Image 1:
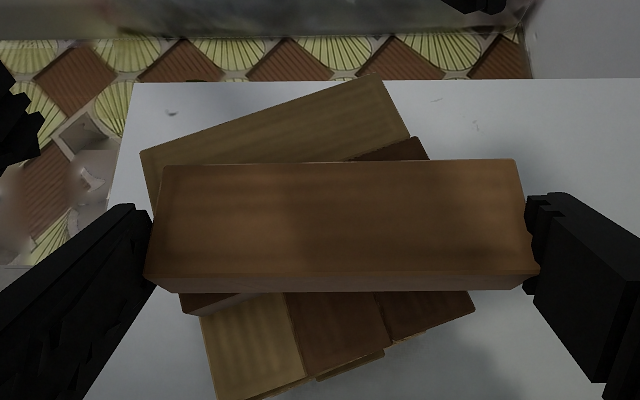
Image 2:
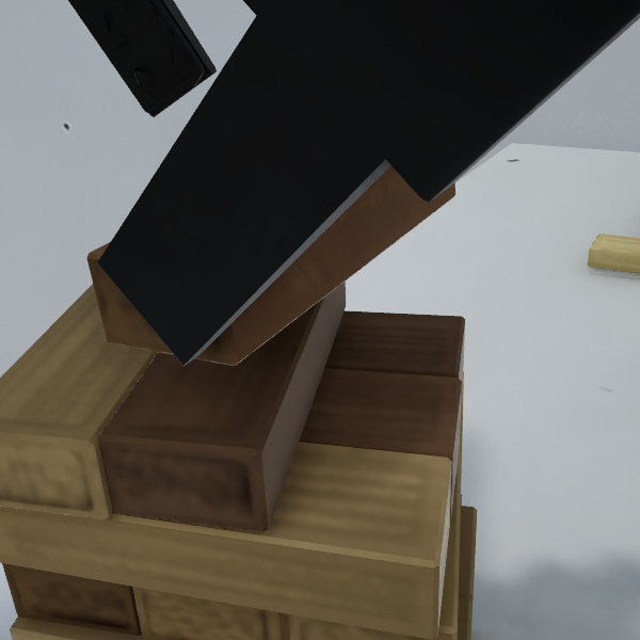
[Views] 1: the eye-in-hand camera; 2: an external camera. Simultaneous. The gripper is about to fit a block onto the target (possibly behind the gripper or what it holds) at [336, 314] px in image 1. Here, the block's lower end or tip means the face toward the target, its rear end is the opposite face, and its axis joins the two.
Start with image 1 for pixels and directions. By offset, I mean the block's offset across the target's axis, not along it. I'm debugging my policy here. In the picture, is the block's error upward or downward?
Upward
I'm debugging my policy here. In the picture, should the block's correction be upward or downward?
Downward
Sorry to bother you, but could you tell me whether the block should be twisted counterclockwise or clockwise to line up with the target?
Counterclockwise
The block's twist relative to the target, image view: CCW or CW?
CW
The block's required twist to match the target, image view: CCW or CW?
CCW
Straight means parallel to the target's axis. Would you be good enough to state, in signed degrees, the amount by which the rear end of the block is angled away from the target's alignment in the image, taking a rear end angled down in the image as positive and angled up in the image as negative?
-5°
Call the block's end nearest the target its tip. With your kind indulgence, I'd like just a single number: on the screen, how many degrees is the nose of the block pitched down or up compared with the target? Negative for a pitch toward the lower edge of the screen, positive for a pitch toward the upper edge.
-5°
